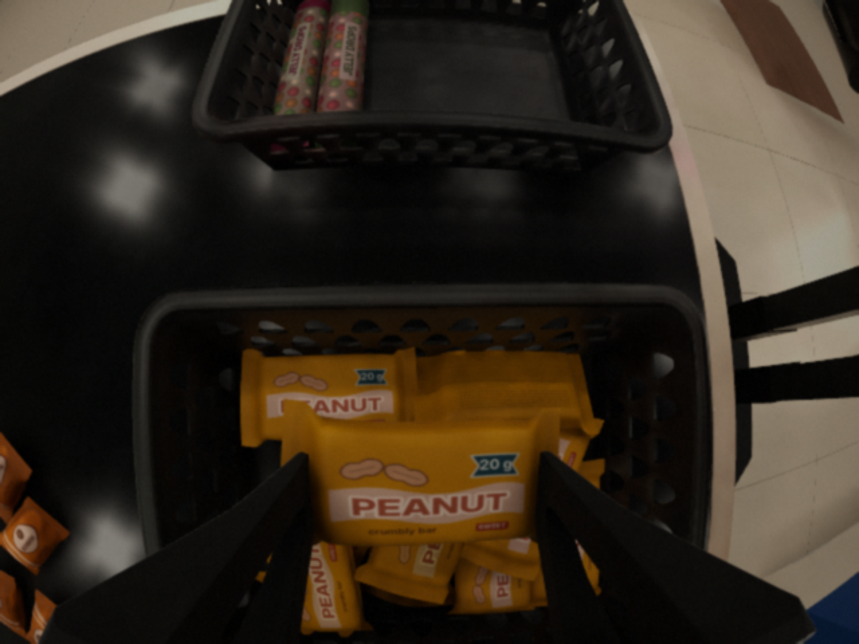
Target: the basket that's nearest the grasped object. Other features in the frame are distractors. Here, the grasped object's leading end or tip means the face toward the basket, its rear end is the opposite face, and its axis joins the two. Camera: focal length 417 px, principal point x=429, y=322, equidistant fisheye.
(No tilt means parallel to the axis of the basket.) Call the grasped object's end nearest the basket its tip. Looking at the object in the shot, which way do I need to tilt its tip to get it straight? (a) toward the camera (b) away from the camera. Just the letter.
b
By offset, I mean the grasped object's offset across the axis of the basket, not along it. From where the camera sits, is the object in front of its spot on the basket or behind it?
in front
